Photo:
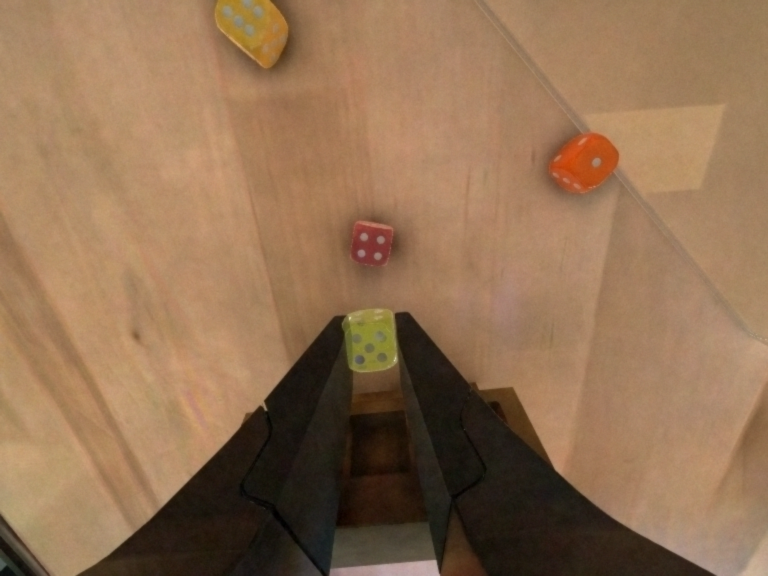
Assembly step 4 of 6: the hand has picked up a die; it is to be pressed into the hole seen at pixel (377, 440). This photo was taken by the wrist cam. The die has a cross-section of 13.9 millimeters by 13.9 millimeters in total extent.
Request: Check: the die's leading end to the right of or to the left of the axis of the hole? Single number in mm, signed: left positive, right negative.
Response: -3.3

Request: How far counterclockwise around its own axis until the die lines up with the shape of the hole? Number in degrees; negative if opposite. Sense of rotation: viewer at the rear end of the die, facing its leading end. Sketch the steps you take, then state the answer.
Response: Across its leading end, its midline runs from (349, 363) to (397, 358)
Matched to the hole, that would run from (349, 363) to (397, 358)
So it's rolled about 0°
Final answer: 0

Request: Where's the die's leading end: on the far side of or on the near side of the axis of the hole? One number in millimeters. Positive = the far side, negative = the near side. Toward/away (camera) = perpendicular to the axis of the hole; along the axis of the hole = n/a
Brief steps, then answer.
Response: Leading end at (373, 360), hole at (377, 440)
Gap along the axis ≈ 19.3 mm
Pushed straight in, it lands at (380, 402)
Its miss has a component of 36.9 px to the far side
Scale that way ≈ 3.0 px/mm
Offset = 36.9 / 3.0 = 12.3 mm
Final answer: 12.3

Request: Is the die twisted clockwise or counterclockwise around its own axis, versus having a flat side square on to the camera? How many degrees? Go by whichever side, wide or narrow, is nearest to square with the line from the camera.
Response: 5 degrees clockwise

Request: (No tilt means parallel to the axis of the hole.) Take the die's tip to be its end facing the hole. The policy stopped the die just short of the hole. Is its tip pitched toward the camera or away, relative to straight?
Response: Its tip is pitched toward the camera.

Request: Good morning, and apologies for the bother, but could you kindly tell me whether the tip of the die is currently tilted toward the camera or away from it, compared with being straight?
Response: Toward

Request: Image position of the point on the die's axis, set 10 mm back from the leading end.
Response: (369, 328)

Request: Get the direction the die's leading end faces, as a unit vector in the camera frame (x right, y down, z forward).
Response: [0.11, 0.98, 0.19]

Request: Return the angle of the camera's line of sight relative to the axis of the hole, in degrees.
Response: 29
